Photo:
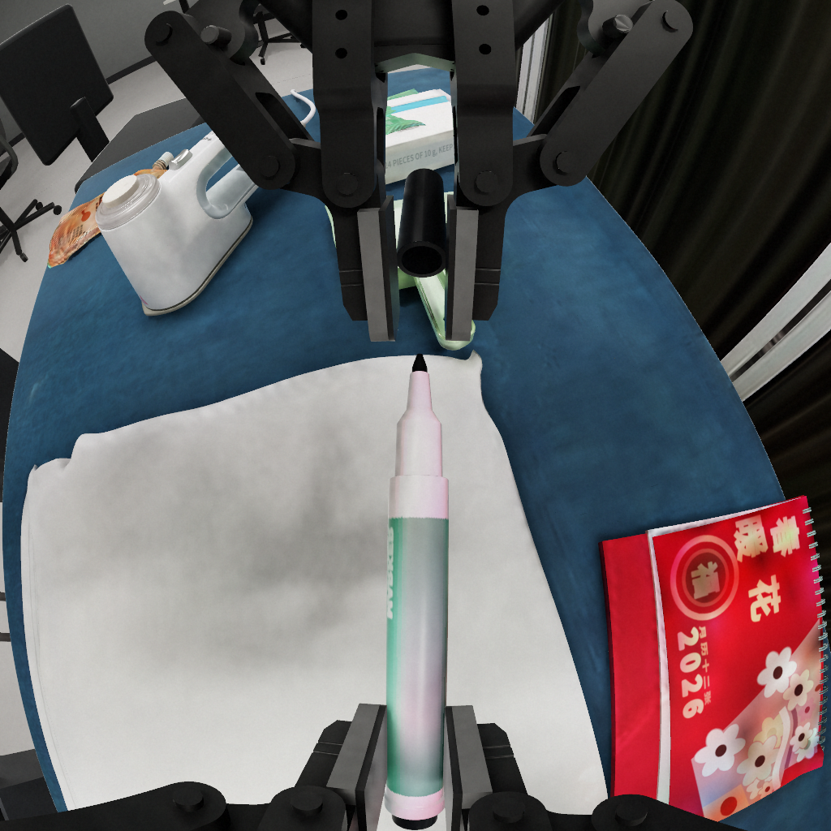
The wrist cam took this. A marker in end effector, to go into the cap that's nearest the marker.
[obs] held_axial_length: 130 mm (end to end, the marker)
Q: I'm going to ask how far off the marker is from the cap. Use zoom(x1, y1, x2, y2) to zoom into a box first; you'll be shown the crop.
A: zoom(240, 120, 570, 450)
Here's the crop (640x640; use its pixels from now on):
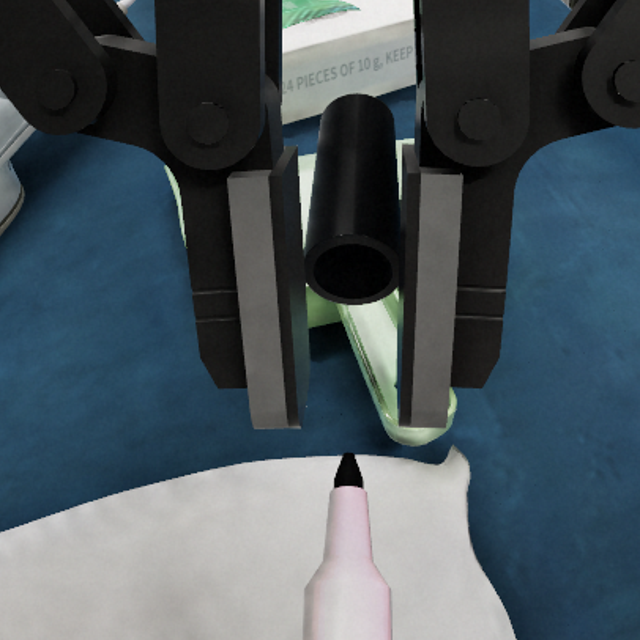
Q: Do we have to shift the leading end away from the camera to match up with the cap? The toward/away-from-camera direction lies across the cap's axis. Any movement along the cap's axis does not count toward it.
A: no
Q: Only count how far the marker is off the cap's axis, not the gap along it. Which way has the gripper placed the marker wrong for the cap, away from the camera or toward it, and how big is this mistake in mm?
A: Away from the camera, 5.2 mm.
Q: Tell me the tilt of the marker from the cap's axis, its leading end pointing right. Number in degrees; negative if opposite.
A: -1
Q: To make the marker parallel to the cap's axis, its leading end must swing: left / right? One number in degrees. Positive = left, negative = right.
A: -1
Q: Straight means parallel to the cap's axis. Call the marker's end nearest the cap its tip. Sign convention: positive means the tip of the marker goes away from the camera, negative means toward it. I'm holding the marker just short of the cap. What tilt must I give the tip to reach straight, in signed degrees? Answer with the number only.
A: 7
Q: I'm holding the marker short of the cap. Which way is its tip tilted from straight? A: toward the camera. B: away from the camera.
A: A
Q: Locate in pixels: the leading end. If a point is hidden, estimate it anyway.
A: (348, 454)
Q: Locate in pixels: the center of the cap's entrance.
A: (352, 272)
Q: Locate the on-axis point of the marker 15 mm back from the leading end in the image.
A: (347, 555)
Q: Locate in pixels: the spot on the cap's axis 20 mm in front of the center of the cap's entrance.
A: (349, 370)
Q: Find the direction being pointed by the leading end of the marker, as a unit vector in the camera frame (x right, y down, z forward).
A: [0.01, -0.95, 0.30]
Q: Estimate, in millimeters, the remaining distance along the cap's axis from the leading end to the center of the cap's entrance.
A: 31.1 mm
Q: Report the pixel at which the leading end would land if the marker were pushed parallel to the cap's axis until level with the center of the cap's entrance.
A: (353, 294)
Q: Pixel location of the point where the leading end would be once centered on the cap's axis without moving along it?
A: (347, 434)
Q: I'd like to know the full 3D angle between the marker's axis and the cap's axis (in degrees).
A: 7
